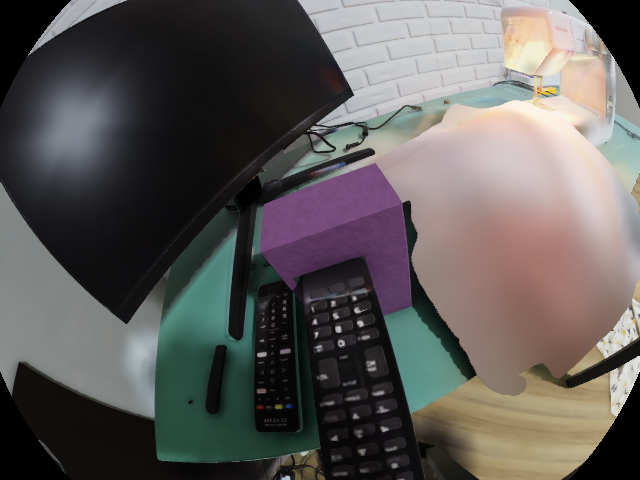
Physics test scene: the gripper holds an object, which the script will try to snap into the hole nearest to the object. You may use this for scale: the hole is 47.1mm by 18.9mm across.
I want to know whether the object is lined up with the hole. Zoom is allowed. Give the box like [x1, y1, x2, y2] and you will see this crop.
[130, 130, 480, 480]
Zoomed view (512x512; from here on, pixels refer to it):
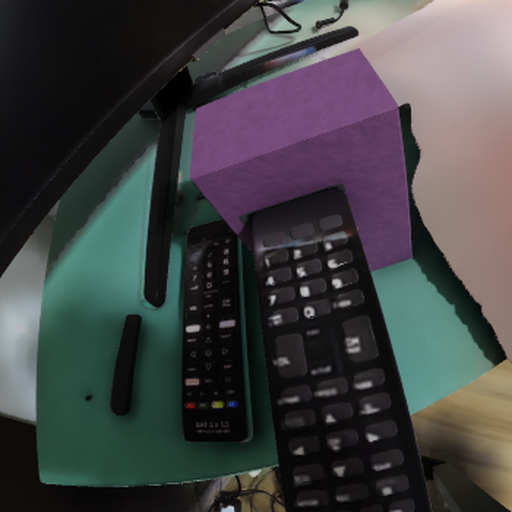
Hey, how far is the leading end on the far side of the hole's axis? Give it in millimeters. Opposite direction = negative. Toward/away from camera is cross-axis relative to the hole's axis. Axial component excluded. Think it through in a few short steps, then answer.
Leading end at (300, 208), hole at (295, 212)
Gap along the axis ≈ 0.1 mm
Pushed straight in, it lands at (300, 208)
Its miss has a component of 3.0 px to the near side
Scale that way ≈ 1.25 px/mm
Offset = 3.0 / 1.25 = 2.4 mm
Answer: -2.4
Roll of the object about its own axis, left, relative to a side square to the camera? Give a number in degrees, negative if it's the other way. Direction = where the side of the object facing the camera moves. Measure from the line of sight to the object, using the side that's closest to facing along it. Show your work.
Across its leading end, its midline runs from (259, 220) to (341, 195)
Square to the camera, that would run from (257, 216) to (342, 199)
So it's rolled about 9° left
Answer: 9
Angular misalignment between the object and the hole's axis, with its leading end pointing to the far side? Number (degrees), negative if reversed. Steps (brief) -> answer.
If it were straight, the object would be seen about 53° from end-on
It's seen about 53° from end-on
Its tail end leans 53 - 53 = 0°
Answer: 0
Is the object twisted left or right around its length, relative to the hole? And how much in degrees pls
right, 1°
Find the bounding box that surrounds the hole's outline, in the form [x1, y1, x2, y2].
[246, 187, 340, 232]
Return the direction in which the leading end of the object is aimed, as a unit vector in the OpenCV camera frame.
[-0.12, -0.69, 0.71]
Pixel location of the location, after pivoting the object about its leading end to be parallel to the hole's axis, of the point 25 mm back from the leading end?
(309, 252)
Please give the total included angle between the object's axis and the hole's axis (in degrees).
0°
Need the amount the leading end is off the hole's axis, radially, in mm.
3.6 mm
